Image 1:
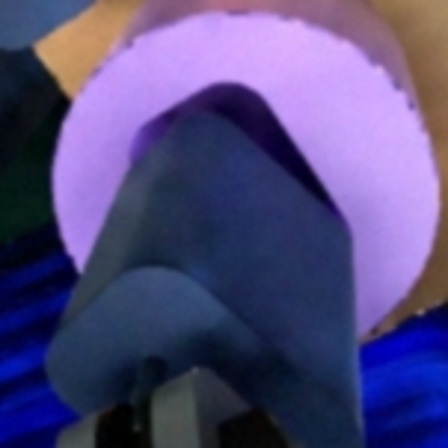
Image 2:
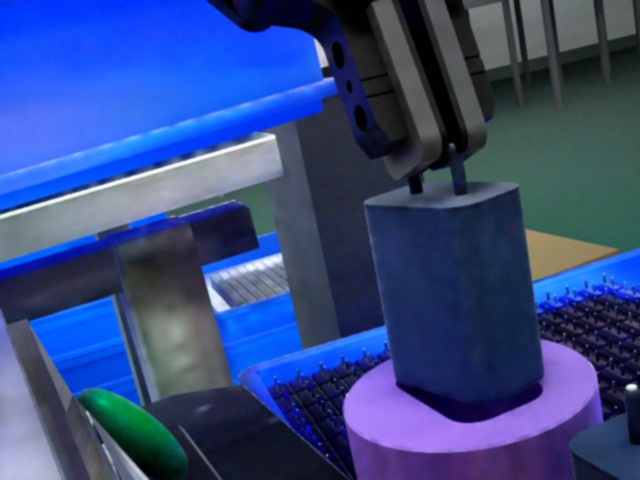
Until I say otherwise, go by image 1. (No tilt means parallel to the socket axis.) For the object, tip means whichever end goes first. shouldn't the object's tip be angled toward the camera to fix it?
no
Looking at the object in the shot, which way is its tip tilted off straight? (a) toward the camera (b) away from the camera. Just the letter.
a
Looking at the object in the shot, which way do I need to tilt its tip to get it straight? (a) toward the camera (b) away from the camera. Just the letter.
b
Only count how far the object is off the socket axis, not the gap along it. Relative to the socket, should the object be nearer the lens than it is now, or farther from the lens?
Nearer
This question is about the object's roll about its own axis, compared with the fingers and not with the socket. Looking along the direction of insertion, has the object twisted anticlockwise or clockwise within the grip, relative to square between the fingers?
anticlockwise
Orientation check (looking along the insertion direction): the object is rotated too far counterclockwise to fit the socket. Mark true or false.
True
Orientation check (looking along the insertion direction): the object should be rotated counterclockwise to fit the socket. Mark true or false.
False
